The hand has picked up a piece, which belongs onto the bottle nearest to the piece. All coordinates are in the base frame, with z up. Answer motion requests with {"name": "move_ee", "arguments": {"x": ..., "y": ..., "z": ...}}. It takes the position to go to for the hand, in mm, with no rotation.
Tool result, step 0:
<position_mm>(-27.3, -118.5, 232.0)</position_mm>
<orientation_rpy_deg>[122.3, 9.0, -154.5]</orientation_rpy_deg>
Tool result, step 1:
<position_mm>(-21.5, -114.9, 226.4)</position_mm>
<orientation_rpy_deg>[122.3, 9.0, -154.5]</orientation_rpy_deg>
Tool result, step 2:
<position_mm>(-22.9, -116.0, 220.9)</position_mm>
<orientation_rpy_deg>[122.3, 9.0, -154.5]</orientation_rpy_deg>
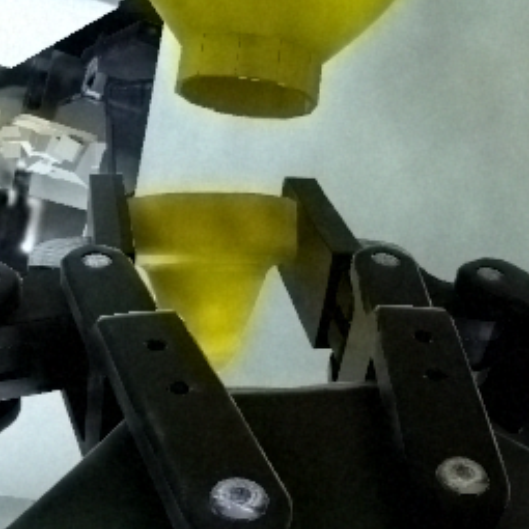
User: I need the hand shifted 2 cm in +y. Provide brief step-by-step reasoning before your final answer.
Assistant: Now at (-22.9, -116.0, 220.9)
Move by (0.0, 20.0, 0.0)
x: -22.9 + 0.0 = -22.9
y: -116.0 + 20.0 = -96.0
z: 220.9 + 0.0 = 220.9
=> {"name": "move_ee", "arguments": {"x": -22.9, "y": -96.0, "z": 220.9}}
